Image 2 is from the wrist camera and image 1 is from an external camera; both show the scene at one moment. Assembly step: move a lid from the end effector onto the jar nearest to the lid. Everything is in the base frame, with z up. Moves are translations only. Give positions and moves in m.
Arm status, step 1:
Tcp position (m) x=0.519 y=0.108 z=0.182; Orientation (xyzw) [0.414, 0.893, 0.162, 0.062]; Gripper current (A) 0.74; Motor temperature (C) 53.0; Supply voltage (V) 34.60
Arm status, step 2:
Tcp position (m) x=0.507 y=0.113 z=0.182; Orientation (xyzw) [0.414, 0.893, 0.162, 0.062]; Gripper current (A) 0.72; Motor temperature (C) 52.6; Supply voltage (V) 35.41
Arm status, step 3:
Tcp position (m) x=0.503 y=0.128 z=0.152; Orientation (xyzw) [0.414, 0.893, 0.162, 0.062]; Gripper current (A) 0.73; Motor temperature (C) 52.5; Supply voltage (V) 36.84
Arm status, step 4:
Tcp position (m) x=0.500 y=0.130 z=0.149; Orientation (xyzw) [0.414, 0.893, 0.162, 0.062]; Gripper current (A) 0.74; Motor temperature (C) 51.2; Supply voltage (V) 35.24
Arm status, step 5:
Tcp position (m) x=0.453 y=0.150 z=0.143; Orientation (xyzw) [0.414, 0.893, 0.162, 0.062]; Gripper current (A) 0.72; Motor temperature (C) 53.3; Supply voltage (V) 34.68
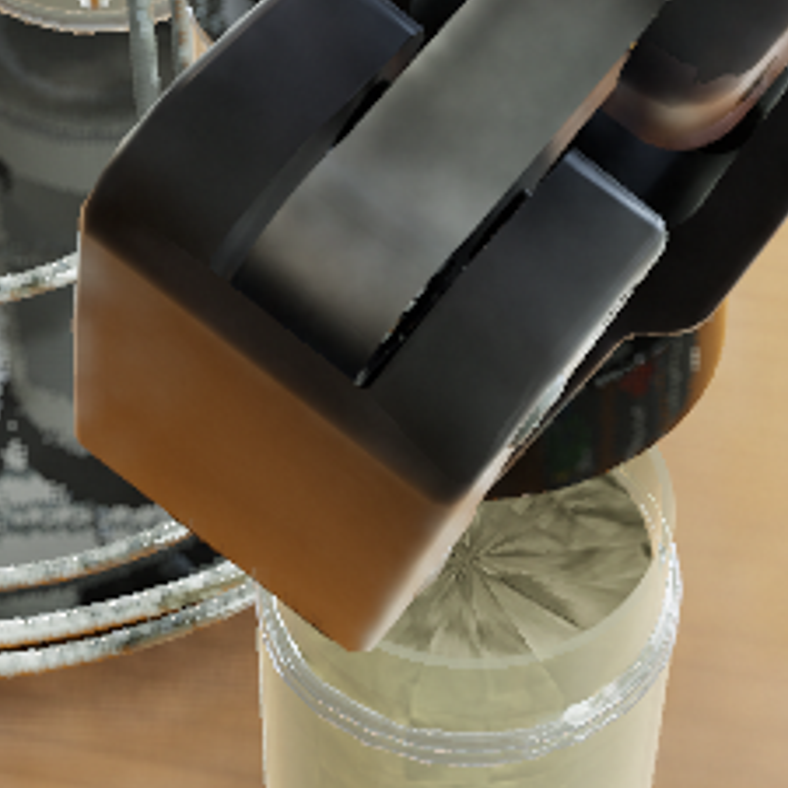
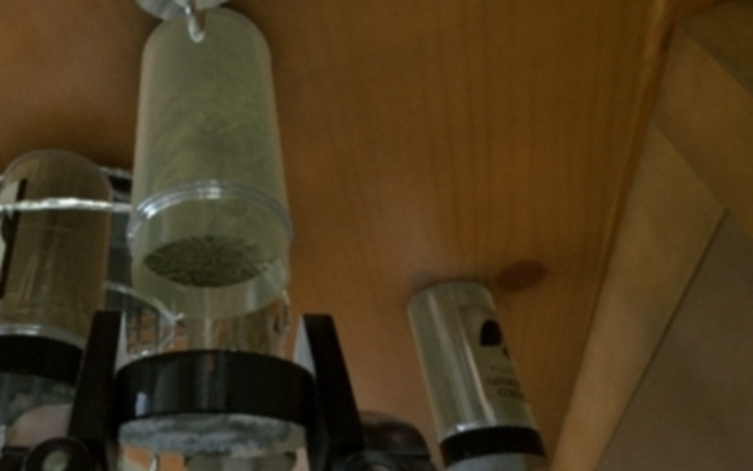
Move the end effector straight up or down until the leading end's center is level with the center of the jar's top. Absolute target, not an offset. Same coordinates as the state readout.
x=0.453 y=0.150 z=0.115
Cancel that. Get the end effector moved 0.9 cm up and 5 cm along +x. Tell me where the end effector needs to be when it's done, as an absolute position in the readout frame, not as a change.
x=0.503 y=0.150 z=0.152
